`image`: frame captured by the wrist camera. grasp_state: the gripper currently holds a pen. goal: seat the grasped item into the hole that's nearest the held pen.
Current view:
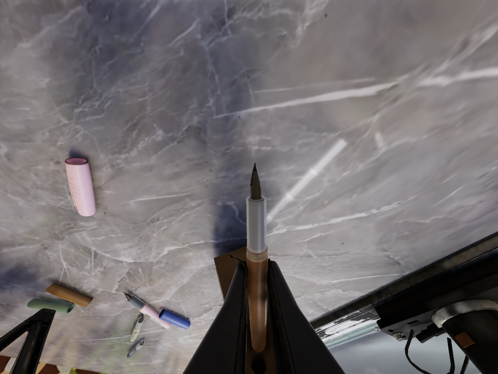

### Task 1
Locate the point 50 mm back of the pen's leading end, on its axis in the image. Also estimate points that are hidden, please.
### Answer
x=257, y=290

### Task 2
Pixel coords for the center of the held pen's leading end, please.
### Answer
x=258, y=344

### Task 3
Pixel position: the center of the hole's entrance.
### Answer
x=258, y=361

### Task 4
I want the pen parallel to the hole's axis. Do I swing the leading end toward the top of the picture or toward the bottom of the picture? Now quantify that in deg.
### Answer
up, 12.3°

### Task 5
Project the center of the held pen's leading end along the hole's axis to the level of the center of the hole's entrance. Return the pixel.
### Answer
x=258, y=345

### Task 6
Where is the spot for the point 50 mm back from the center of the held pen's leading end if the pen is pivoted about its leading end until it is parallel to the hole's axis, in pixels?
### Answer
x=259, y=310

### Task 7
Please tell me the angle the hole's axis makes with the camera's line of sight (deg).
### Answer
12.1°

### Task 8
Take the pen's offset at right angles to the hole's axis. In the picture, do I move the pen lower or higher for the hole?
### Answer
Move it lower in the picture.

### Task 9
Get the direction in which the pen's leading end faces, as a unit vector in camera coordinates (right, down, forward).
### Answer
[0.03, 0.96, 0.28]

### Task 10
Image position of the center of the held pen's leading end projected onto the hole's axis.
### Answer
x=258, y=359

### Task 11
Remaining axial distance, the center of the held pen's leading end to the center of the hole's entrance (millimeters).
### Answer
Unclear from nearly end-on: probably 0 to 5 mm. A side view would settle it.
